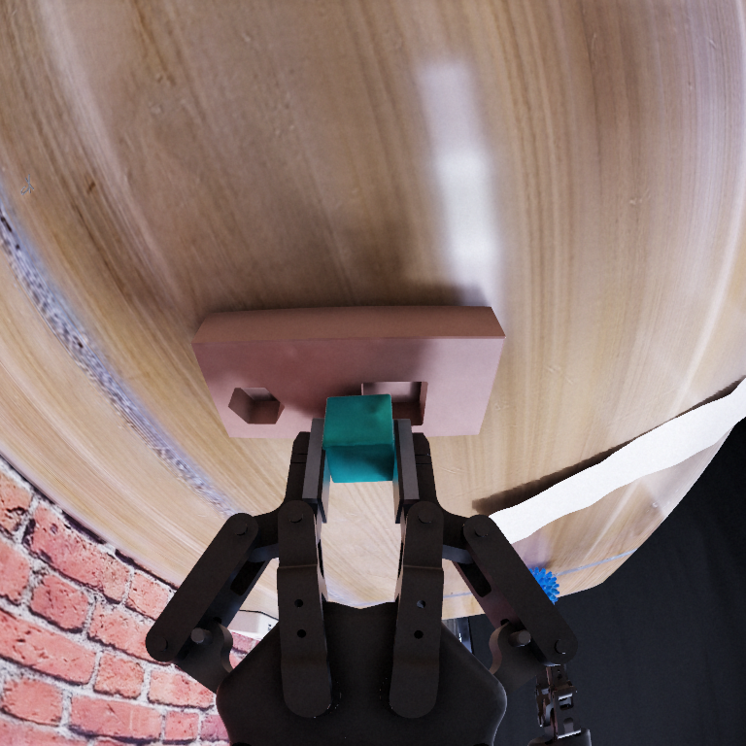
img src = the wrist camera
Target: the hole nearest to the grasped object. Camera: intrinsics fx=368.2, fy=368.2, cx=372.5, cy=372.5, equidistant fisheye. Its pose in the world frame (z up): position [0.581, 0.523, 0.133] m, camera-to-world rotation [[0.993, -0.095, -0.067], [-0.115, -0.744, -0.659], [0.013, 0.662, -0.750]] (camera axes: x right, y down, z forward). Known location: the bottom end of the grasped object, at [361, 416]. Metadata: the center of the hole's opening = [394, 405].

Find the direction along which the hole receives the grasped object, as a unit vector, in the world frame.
[0.00, 0.00, -1.00]
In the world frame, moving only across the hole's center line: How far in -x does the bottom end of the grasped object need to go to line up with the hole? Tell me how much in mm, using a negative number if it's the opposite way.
-14.3
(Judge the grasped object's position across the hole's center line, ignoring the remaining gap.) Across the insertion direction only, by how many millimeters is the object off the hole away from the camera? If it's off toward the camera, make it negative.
+1.7 mm
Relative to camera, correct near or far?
Near
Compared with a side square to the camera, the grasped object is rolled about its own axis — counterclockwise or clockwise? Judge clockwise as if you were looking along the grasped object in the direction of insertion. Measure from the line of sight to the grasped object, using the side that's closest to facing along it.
Counterclockwise
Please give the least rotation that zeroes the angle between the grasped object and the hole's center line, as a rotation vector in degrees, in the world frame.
[0, 0, 0]
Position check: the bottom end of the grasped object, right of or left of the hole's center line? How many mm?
14.2 mm left
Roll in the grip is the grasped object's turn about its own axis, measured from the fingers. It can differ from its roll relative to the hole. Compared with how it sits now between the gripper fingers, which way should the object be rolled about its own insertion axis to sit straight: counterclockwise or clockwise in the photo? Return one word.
clockwise
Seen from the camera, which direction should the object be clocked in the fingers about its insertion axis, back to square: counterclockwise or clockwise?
clockwise
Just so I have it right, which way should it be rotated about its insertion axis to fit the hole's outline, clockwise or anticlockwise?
Clockwise
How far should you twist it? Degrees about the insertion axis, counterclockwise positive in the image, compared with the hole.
-3
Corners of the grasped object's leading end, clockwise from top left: [326, 395], [390, 392], [393, 434], [335, 436]
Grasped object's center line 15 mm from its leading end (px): [361, 443]
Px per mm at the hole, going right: 2.3
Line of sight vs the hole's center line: 47°
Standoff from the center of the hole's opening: 4.0 mm
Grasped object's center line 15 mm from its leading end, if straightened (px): [361, 443]
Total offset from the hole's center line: 14.3 mm
